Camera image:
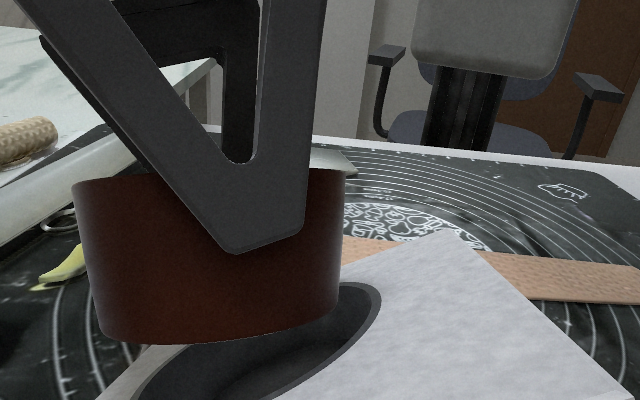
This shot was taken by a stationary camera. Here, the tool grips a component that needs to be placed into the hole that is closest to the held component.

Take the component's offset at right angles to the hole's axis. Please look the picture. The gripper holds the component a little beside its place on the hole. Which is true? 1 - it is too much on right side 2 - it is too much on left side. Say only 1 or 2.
2
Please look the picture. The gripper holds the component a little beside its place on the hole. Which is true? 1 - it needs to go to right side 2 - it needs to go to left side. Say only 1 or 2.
1
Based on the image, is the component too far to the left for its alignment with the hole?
Yes
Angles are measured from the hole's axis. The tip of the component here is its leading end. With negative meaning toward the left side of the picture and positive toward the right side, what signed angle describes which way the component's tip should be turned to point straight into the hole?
+19°
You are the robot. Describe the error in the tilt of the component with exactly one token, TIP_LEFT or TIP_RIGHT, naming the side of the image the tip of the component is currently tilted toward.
TIP_LEFT
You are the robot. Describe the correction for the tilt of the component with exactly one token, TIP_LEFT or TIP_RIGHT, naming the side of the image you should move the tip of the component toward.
TIP_RIGHT
